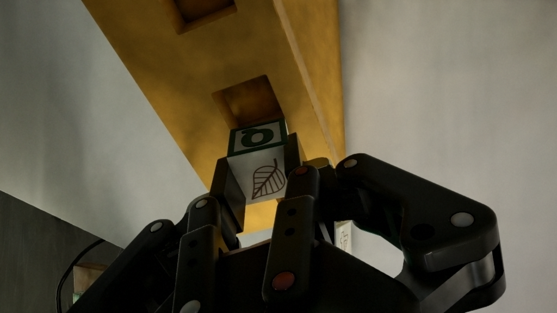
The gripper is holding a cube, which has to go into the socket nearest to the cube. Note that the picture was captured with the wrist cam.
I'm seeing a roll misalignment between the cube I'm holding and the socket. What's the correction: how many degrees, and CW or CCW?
8° CCW
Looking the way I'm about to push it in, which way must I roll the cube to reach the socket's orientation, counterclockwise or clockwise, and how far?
Counterclockwise, 8°.
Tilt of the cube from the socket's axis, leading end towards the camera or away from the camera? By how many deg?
Away, 8 degrees
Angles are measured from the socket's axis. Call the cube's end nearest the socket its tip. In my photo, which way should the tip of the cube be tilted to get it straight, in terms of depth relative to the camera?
Toward the camera
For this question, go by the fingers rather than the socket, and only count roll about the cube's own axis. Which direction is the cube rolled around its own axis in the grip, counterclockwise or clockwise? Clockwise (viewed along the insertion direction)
Clockwise
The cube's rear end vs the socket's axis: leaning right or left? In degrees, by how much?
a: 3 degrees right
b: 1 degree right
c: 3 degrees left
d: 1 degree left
a
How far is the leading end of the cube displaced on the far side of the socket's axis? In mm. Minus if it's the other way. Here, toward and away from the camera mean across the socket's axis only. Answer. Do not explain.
13.2
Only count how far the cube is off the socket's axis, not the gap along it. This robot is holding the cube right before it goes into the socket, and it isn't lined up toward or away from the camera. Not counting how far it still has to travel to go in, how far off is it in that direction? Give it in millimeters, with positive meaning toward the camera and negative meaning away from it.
-13.2 mm
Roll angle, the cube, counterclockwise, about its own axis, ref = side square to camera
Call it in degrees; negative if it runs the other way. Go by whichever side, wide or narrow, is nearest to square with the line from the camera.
12
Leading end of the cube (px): [263, 146]
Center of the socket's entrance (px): [249, 109]
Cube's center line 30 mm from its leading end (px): [264, 176]
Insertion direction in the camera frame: [0.03, -0.60, 0.80]
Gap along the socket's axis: 15.5 mm
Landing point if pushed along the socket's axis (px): [265, 131]
